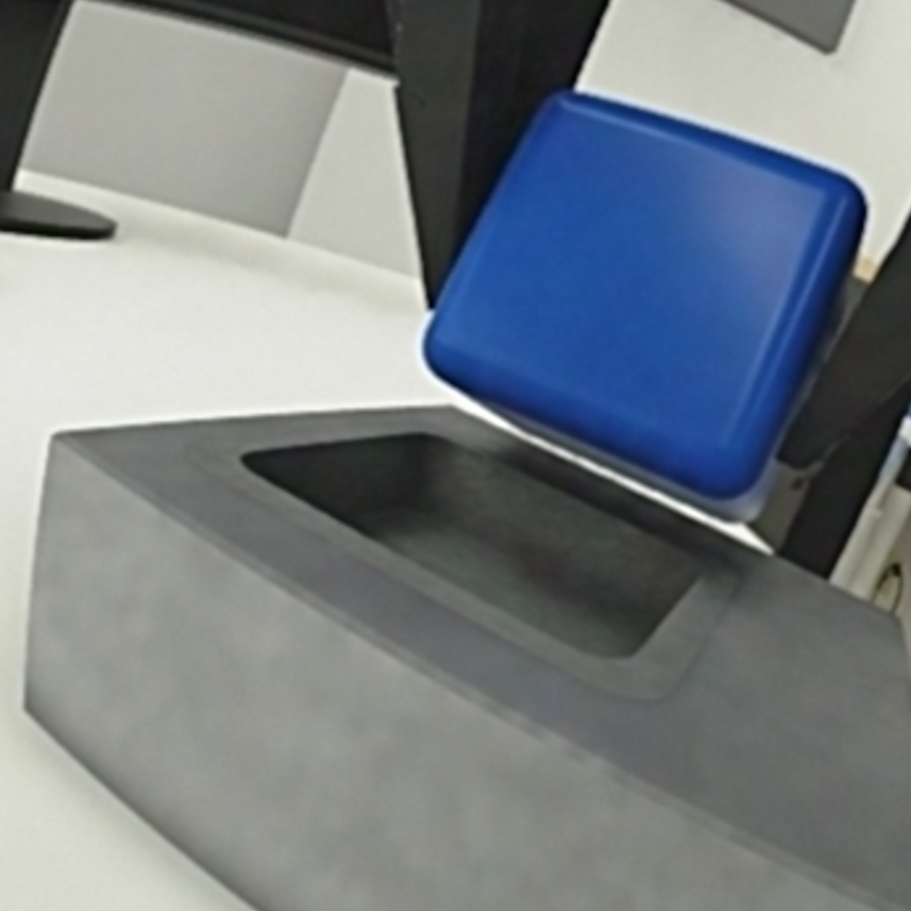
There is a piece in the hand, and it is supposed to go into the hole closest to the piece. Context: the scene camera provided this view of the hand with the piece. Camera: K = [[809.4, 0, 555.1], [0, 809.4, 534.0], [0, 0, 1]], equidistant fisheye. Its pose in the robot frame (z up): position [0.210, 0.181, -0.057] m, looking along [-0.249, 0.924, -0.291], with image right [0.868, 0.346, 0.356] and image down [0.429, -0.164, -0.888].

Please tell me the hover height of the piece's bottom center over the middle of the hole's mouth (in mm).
5.9
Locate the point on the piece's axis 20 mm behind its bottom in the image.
(662, 318)
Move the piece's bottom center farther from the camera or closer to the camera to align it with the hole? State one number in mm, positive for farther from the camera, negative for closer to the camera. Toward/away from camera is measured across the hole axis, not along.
-18.5
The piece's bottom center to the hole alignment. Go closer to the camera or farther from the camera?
closer
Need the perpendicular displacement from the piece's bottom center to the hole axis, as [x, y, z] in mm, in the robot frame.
[-2.5, -20.1, 0.0]
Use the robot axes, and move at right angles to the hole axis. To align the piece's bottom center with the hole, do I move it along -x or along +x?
-x
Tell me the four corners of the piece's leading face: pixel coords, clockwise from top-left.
(406, 366), (732, 507), (742, 534), (512, 430)
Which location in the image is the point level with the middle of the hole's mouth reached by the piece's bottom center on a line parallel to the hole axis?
(580, 502)
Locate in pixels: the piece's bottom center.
(597, 459)
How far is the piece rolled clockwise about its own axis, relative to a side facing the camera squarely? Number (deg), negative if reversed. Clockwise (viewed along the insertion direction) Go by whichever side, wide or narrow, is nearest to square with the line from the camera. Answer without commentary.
14
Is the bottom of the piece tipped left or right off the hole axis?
left
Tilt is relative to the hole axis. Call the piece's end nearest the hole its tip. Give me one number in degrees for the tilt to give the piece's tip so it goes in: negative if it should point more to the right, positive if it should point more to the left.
-3°
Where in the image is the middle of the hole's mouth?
(498, 516)
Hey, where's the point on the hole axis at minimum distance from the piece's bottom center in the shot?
(517, 464)
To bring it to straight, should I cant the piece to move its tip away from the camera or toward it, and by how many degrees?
Tip away from the camera, 14°
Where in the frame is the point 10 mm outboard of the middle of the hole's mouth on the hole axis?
(531, 428)
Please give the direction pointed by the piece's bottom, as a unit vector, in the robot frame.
[0.01, -0.25, -0.97]
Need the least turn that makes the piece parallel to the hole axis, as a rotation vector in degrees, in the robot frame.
[14, 1, 0]
